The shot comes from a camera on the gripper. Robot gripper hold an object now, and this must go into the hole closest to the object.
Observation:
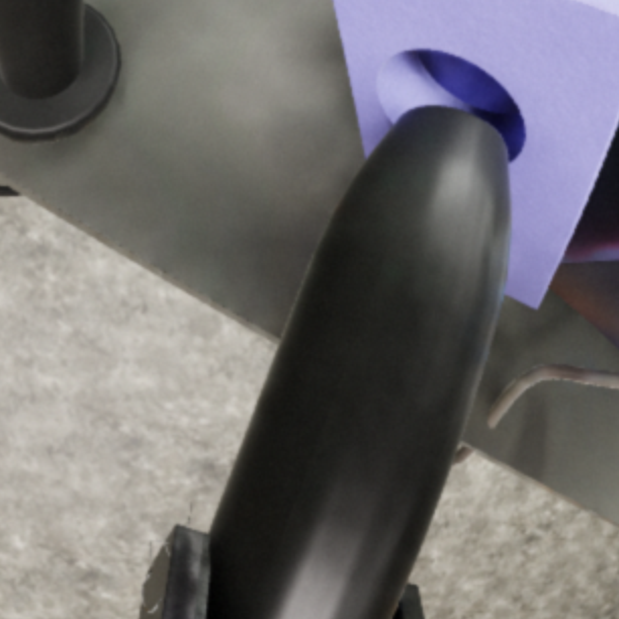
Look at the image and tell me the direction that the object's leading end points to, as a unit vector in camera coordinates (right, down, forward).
[0.34, -0.92, 0.16]
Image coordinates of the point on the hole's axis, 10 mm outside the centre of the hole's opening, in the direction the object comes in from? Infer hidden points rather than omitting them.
x=431, y=143
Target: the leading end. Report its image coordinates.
x=453, y=135
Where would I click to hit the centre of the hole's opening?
x=448, y=113
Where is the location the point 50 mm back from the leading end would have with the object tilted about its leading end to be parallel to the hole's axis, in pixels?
x=340, y=327
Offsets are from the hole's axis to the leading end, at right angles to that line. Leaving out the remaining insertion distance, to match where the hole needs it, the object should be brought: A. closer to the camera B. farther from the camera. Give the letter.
B
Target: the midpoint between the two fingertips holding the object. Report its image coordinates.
x=281, y=579
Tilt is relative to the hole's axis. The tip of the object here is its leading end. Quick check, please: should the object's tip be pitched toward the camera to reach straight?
No
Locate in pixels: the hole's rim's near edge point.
x=475, y=64
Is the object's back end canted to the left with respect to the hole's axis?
No
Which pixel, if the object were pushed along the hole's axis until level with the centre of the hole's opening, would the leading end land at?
x=466, y=112
